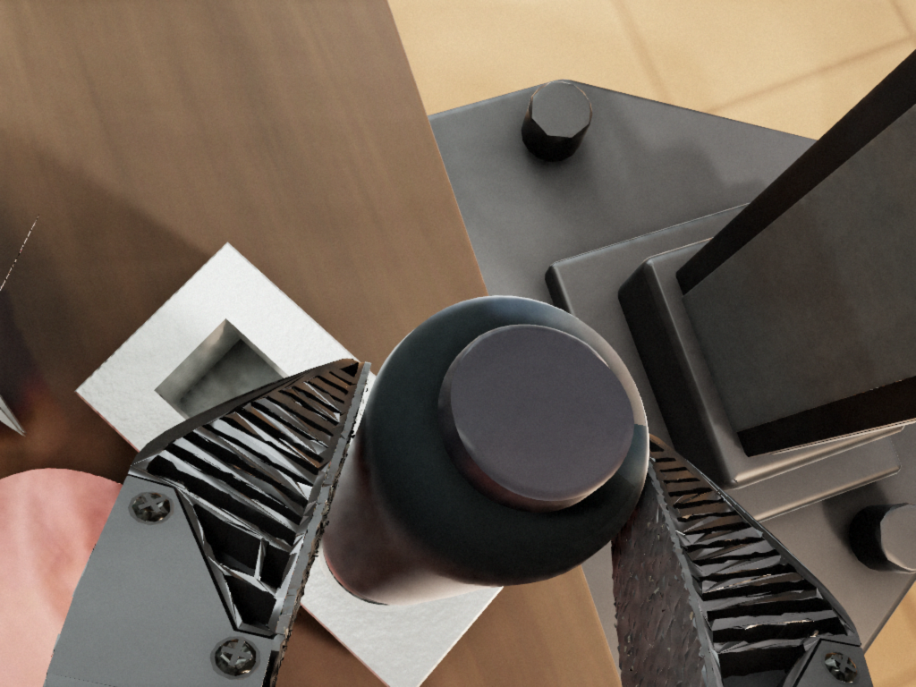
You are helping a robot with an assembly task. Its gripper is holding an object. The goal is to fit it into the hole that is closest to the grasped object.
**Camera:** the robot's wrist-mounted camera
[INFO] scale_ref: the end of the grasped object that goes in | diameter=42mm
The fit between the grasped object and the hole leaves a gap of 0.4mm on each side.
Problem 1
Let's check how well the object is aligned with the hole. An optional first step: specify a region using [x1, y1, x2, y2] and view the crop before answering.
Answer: [90, 257, 520, 687]
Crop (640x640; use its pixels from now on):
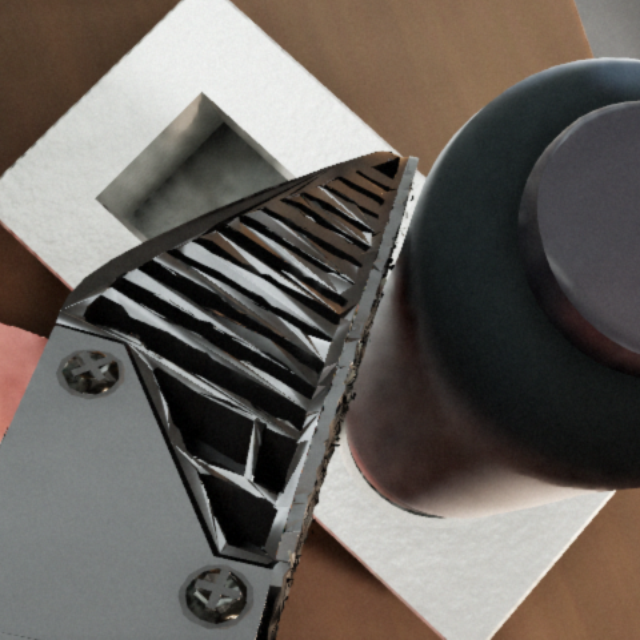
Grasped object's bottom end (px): (442,414)
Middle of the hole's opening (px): (443,416)
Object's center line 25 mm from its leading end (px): (468,393)
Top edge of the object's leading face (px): (441,318)
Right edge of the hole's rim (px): (551,416)
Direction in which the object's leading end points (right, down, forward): [-0.25, 0.34, 0.91]
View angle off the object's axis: 13 deg
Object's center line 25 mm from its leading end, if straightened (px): (442,413)
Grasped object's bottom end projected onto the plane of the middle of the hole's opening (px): (442,415)
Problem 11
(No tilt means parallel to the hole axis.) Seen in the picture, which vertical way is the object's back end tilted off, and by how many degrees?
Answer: Up, 8°
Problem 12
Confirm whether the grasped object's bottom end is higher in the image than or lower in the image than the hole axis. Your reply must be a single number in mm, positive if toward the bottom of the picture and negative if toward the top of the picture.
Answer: 0
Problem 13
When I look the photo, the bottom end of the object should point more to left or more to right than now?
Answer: right
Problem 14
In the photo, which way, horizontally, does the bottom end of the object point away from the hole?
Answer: Left
